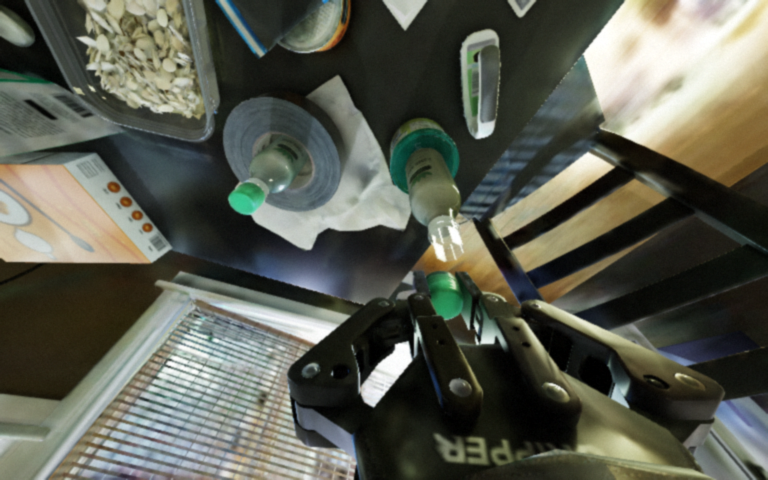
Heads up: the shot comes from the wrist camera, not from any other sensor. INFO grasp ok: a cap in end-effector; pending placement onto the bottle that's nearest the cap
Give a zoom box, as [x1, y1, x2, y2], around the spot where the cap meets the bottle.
[390, 230, 500, 340]
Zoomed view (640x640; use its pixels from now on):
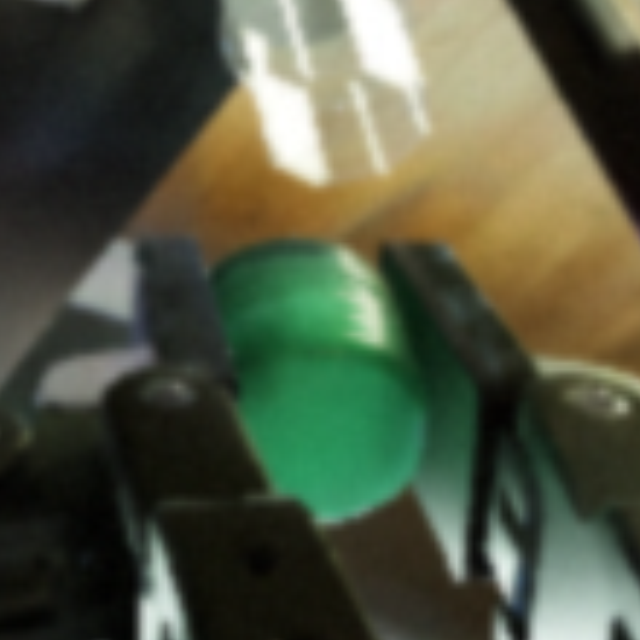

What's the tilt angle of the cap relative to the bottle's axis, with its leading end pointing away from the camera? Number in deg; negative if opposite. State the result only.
14

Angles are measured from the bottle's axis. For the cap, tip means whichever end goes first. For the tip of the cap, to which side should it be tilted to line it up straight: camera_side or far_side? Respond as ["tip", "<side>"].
["tip", "camera_side"]

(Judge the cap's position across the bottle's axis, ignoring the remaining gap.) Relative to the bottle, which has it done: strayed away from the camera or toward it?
away

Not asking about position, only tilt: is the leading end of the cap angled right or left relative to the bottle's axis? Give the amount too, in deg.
2° left

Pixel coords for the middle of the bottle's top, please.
(346, 125)

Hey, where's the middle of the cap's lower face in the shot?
(286, 323)

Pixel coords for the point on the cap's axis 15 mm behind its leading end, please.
(307, 405)

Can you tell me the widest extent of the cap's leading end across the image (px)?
211

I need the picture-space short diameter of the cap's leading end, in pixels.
167

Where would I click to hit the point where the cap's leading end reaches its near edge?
(263, 239)

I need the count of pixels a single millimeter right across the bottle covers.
8.3

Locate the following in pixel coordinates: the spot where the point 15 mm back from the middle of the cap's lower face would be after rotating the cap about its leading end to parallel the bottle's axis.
(308, 427)

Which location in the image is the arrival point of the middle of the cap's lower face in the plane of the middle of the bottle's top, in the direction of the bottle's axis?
(265, 221)
